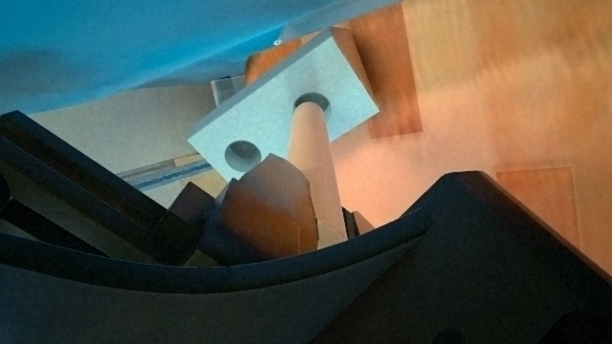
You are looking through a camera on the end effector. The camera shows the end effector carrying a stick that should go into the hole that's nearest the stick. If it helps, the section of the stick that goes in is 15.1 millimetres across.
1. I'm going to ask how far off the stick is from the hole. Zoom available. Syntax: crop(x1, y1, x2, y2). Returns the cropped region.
crop(240, 60, 370, 190)
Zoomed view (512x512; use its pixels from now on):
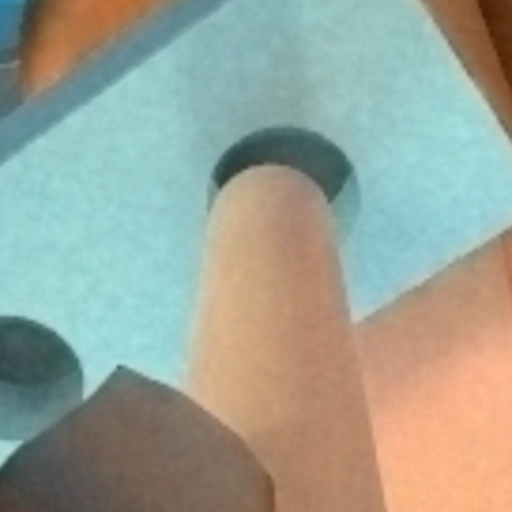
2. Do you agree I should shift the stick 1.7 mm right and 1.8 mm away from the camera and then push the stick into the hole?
No. That move goes the wrong way. Swing the stick's rear end 9.7° away from the camera, pivoting on its leading end. Move the stick 1.7 mm right and 1.8 mm towards the camera. Then slide it straight in.
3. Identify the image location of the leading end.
[271, 225]
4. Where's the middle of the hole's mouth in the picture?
[283, 200]
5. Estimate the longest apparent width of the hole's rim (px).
154
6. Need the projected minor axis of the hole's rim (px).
144
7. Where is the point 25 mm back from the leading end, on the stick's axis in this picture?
[273, 280]
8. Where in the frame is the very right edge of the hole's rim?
[361, 195]
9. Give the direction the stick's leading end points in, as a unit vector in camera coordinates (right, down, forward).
[0.00, -0.37, 0.93]
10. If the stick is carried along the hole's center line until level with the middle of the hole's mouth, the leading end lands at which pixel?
[270, 215]
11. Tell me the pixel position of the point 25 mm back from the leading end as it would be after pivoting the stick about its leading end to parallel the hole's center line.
[275, 317]
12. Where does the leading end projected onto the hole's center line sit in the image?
[284, 210]
